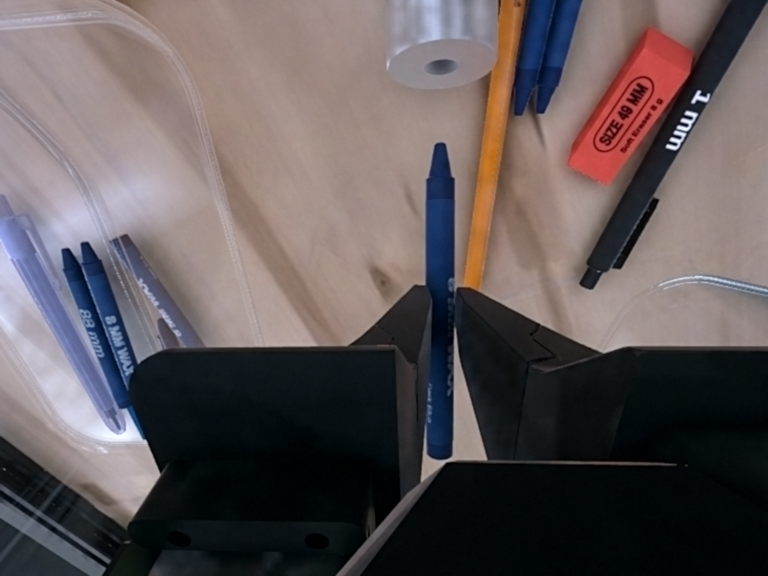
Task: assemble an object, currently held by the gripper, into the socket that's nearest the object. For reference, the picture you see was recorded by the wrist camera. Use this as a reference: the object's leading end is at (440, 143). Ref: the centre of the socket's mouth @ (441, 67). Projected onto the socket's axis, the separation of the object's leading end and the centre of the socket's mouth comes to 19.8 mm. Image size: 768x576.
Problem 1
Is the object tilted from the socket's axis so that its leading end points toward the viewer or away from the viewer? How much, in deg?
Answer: 1° toward
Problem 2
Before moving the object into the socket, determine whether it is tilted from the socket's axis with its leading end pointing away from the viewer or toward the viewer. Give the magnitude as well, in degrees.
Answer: 1° toward
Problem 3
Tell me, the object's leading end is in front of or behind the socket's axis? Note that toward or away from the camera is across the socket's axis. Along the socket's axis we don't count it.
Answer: in front
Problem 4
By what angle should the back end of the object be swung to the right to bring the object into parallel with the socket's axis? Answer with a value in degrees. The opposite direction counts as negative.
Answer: +1
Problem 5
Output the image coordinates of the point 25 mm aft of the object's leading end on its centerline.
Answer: (440, 237)
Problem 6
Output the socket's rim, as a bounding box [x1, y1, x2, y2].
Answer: [424, 59, 458, 75]
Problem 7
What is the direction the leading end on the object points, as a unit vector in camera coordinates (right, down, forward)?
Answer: [-0.02, -0.99, -0.13]
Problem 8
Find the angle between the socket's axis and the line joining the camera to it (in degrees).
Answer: 67
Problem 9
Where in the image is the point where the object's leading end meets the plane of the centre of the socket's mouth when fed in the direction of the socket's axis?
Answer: (439, 64)
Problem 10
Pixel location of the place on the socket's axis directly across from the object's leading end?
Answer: (441, 144)
